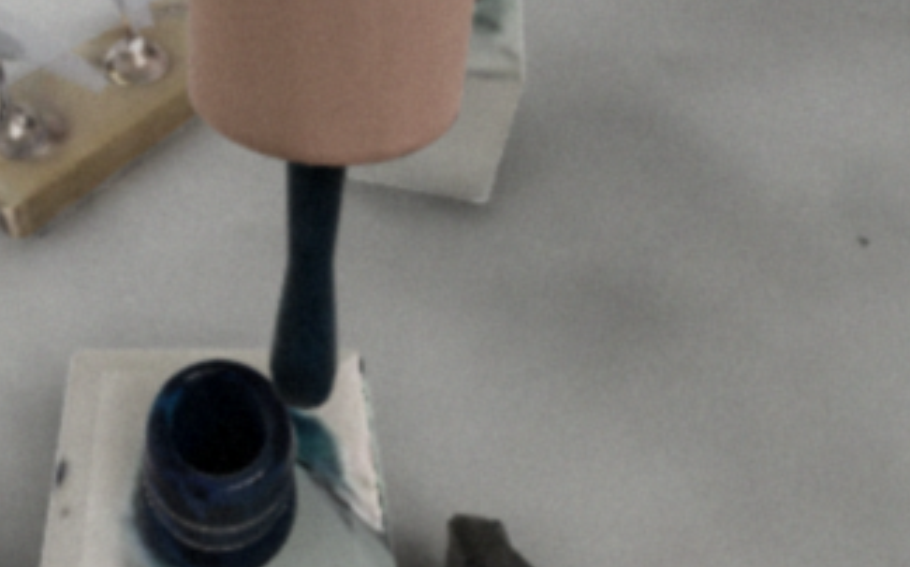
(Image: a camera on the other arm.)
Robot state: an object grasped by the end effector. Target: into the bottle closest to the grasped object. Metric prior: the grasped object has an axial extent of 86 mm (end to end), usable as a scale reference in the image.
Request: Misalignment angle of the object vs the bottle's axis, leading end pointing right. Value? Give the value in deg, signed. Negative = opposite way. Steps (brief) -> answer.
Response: Leading end at [301, 394]
20 mm back along its center line: [316, 161]
If it were straight, that would be at [324, 212]
The difference has a component of 8.0 px left
At about 17.25 px/mm, that's 8.0 / 17.25 = 0.5 mm
Its rear end leans asin(0.5 / 20) = 1° that way, so its leading end points right
=> +1
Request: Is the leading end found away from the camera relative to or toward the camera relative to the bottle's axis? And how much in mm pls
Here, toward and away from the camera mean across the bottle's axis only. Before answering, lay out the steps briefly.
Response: Leading end at [301, 394], bottle at [218, 421]
Gap along the axis ≈ 6.5 mm
Pushed straight in, it lands at [295, 437]
Its miss has a component of 8.5 px toward the camera
Scale that way ≈ 12.92 px/mm
Offset = 8.5 / 12.92 = 0.7 mm
=> toward, 0.7 mm
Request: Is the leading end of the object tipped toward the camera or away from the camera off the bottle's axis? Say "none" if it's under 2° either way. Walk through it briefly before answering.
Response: If it were straight, the object would be seen about 28° from end-on
It's seen about 41° from end-on
Its rear end leans 41 - 28 = 13° away from the camera, so its leading end points toward the camera
=> toward
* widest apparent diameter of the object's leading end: 62 px
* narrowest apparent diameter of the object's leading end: 50 px
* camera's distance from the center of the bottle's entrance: 7.0 cm
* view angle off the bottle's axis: 26°
